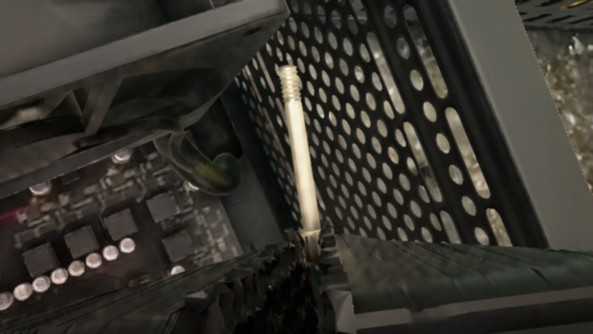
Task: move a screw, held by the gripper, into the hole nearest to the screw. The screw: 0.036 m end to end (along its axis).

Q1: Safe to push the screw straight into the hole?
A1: No. Swing the screw's rear end 14° to the right, pivoting on its leading end. Move the screw 3.2 mm to the left and 1.5 mm away from the viewer. Then push it straight in.
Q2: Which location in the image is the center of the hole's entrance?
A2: (252, 31)
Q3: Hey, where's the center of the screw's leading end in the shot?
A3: (287, 65)
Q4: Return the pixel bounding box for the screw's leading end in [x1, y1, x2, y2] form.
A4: [277, 63, 296, 67]
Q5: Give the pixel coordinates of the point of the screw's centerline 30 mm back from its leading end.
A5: (312, 229)
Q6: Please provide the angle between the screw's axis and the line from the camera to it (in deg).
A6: 82°
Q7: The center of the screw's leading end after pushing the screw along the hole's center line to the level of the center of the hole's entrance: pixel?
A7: (268, 22)
